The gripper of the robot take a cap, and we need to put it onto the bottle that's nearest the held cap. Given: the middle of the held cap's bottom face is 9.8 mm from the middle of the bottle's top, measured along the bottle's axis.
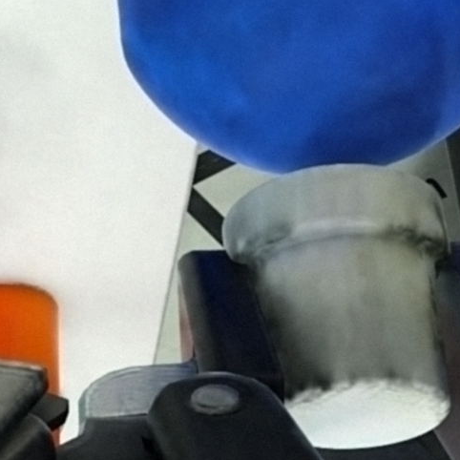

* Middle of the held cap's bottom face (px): (330, 219)
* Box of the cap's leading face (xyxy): [221, 162, 441, 269]

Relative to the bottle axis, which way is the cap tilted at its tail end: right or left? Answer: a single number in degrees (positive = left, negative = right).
-0.3
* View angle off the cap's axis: 60.9°

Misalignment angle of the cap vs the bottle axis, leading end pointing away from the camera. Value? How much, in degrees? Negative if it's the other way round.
-0.7
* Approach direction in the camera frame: [0.01, -0.83, 0.56]
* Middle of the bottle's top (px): (363, 144)
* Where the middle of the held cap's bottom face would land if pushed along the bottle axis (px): (320, 150)
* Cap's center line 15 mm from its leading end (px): (347, 335)
